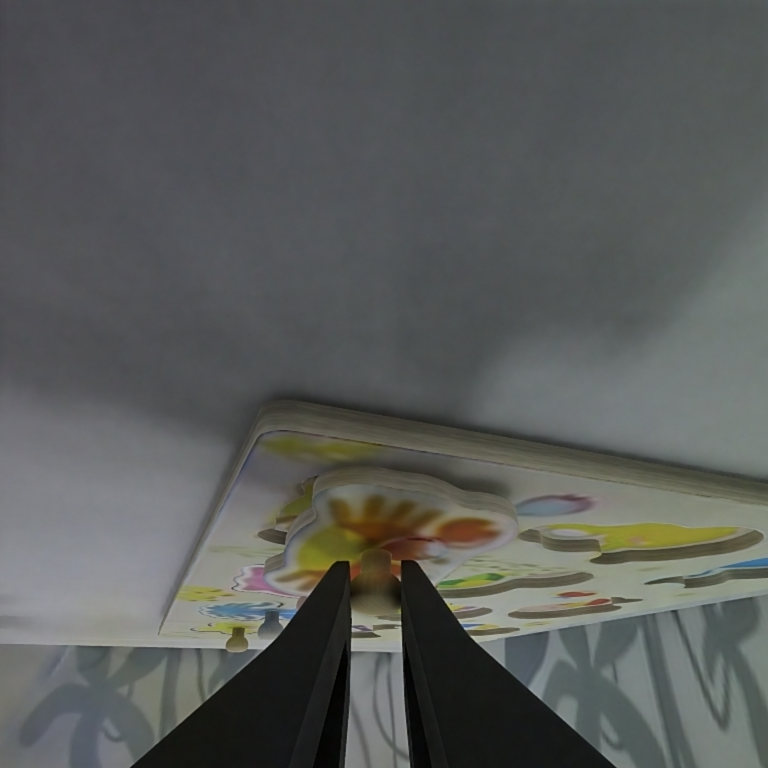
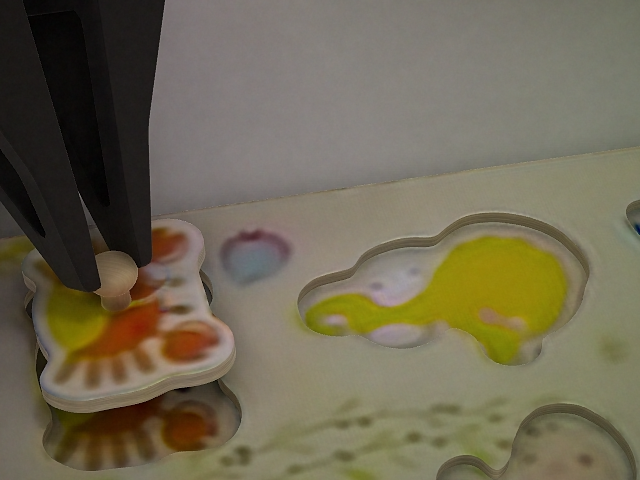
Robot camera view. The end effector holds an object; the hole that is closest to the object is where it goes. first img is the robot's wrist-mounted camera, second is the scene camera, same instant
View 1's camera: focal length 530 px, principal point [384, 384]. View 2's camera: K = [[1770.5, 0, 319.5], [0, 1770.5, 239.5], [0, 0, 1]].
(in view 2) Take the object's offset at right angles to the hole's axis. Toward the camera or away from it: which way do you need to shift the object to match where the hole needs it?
Toward
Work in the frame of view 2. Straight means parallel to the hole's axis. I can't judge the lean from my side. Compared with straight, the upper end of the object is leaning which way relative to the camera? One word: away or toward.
away
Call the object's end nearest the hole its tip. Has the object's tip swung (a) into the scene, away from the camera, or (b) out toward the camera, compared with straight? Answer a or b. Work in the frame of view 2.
b
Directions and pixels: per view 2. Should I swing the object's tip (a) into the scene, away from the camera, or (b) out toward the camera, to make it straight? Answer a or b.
a
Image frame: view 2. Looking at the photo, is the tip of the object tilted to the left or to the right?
To the right.
